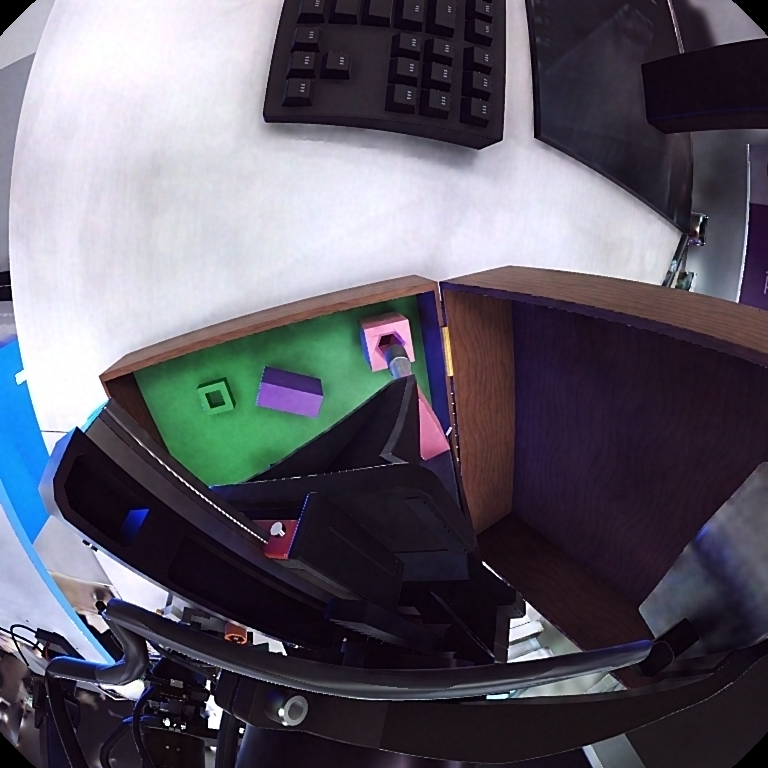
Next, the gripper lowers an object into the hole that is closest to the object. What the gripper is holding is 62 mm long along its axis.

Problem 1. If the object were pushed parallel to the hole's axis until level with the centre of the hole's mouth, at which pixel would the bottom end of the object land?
[386, 342]
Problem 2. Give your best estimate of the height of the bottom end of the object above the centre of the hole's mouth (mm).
21
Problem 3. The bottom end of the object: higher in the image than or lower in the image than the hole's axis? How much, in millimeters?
2 mm higher
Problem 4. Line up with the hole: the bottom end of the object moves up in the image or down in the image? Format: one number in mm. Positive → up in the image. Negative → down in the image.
-2
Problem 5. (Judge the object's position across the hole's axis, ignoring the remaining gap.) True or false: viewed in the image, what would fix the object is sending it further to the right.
True
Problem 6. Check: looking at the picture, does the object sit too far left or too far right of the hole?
Too far left
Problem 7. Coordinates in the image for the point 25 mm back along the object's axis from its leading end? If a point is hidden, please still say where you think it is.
[404, 379]
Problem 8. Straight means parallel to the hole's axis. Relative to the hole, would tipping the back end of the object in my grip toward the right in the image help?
Yes
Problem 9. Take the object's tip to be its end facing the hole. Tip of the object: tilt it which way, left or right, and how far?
4.6° to the left
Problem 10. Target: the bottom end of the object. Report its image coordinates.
[395, 353]
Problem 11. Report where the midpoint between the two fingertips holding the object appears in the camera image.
[419, 408]
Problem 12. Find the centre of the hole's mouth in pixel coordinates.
[390, 346]
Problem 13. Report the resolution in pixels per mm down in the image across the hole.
1.7
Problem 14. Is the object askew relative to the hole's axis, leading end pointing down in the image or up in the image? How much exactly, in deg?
10.1° up
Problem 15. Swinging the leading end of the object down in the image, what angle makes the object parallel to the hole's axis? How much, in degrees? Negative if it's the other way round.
+10.1
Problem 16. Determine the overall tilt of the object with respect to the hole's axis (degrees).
11.1
